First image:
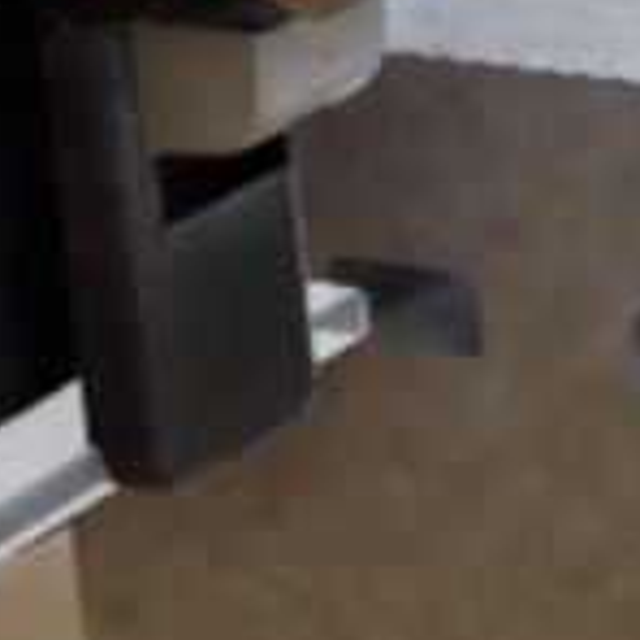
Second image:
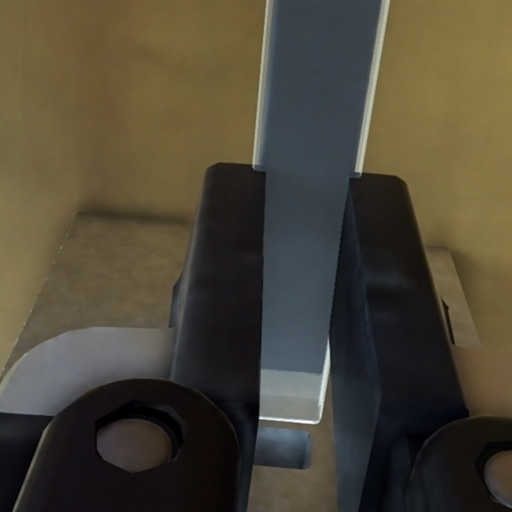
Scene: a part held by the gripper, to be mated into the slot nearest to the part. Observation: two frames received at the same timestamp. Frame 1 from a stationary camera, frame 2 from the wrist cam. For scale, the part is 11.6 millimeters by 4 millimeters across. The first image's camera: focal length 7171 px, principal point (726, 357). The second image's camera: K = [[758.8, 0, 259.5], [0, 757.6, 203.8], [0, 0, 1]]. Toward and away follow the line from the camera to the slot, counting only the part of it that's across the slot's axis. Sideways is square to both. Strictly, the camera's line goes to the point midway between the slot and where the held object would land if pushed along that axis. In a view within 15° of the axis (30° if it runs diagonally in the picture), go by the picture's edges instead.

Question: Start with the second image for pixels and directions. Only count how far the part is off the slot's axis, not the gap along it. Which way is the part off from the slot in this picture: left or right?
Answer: right
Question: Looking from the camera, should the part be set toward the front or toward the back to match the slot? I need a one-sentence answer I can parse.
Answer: It should be set toward the back.
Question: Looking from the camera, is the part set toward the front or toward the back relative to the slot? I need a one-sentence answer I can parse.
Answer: It is set toward the front.
